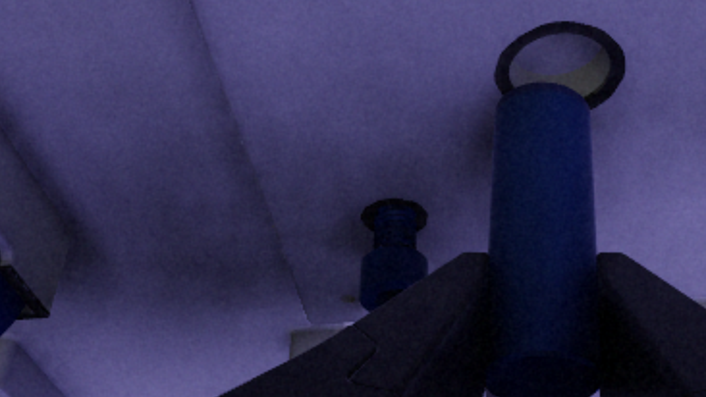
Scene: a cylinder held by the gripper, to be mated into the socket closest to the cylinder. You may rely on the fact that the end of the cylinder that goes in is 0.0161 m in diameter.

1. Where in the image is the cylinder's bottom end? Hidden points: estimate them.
(542, 114)

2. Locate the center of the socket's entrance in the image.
(559, 71)

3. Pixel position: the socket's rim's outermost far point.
(564, 106)

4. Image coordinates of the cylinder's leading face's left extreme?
(495, 117)

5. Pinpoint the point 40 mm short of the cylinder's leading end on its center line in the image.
(541, 321)

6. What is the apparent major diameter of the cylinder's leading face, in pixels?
95 px

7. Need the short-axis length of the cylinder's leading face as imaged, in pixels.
66 px

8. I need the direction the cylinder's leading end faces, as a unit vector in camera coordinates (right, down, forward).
[0.02, -0.76, 0.65]

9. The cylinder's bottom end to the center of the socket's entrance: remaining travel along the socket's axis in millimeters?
4.7 mm

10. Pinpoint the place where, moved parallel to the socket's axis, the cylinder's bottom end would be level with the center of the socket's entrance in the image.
(539, 94)

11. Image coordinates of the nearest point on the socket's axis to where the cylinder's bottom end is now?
(562, 91)

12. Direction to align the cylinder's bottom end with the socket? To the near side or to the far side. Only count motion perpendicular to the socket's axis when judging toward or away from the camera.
near side

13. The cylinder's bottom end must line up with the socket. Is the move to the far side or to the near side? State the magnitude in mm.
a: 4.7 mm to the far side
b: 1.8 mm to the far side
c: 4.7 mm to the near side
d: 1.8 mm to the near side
c

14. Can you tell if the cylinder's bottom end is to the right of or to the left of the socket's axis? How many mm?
left, 3.9 mm

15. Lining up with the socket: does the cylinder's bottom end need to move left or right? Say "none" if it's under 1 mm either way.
right

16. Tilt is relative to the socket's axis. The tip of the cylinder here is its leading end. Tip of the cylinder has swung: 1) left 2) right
2

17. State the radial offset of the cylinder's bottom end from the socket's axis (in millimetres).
6.1 mm
